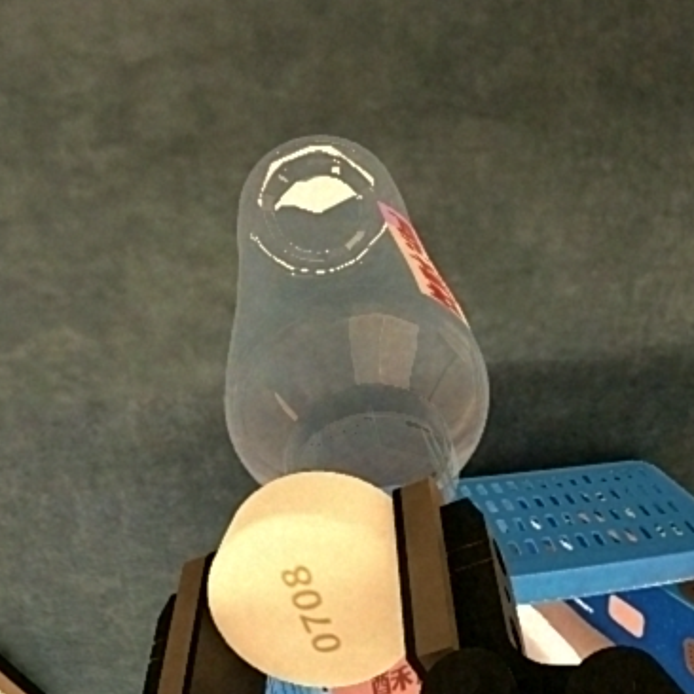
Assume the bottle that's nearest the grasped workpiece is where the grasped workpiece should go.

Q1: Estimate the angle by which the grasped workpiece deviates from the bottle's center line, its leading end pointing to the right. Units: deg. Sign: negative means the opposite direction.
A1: +10
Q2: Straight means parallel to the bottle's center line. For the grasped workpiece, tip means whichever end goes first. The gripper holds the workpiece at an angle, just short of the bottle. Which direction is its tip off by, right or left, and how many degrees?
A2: Right, 10 degrees
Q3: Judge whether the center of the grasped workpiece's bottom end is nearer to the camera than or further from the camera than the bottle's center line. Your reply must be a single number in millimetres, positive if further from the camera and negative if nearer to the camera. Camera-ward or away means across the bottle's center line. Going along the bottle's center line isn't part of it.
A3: +3
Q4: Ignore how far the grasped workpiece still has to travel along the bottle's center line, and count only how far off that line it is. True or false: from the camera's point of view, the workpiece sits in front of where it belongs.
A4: False
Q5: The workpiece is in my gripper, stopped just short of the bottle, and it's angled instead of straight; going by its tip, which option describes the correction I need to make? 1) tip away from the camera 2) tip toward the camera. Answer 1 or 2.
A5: 2
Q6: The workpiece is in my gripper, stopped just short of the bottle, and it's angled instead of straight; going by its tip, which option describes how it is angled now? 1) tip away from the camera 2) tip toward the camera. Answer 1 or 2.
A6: 1
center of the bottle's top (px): [378, 510]
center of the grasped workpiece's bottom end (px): [325, 557]
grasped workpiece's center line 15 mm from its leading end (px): [313, 605]
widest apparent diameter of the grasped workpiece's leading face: 196 px
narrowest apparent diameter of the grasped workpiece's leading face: 163 px
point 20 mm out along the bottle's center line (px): [394, 589]
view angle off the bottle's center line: 43°
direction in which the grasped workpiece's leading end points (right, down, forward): [0.12, -0.43, 0.89]
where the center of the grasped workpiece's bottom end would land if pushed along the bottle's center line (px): [322, 529]
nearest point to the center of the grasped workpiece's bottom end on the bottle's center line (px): [384, 537]
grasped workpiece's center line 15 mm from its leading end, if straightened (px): [332, 620]
